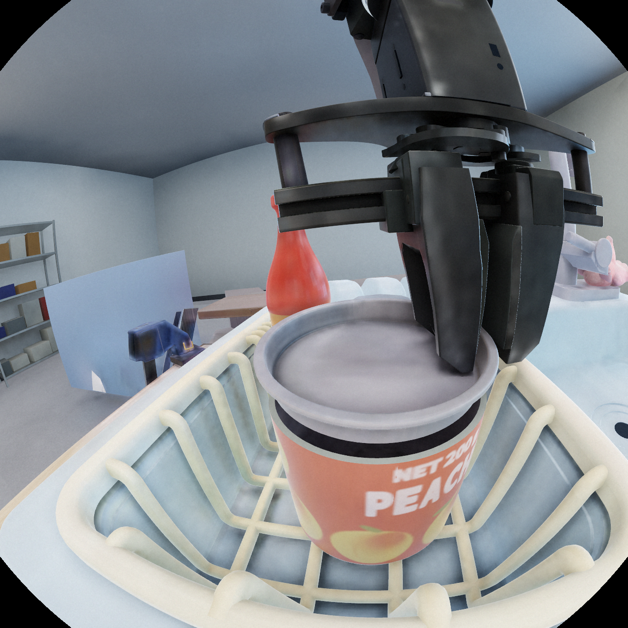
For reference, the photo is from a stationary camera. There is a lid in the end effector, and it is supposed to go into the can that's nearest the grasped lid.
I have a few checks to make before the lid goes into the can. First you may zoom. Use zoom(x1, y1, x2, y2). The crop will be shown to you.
zoom(200, 240, 560, 600)
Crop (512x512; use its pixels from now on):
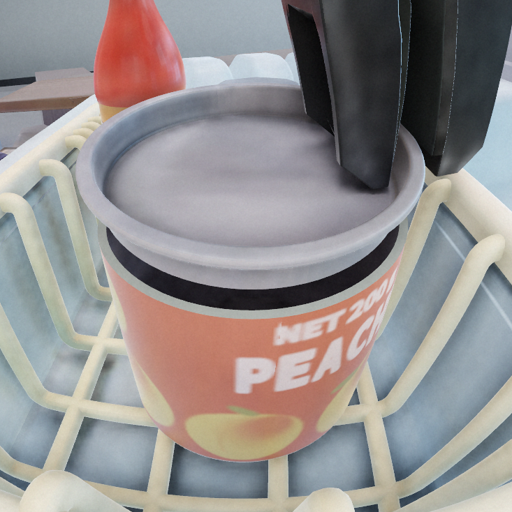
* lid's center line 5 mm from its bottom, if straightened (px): x=249, y=153
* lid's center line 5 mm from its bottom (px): x=250, y=154
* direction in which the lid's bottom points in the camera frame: [0.09, 0.93, 0.36]
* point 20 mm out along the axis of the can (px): x=250, y=113
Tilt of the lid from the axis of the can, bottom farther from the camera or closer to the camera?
farther
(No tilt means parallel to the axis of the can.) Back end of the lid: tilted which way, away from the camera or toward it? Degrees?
Toward the camera, 6°
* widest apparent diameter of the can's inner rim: 292 px
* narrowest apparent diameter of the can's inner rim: 159 px
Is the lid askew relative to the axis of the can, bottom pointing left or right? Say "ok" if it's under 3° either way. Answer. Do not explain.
ok
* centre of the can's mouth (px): x=252, y=206
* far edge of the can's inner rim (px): x=251, y=151
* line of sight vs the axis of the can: 60°
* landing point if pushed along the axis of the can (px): x=250, y=206
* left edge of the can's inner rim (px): x=112, y=205
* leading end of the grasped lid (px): x=250, y=176
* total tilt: 7°
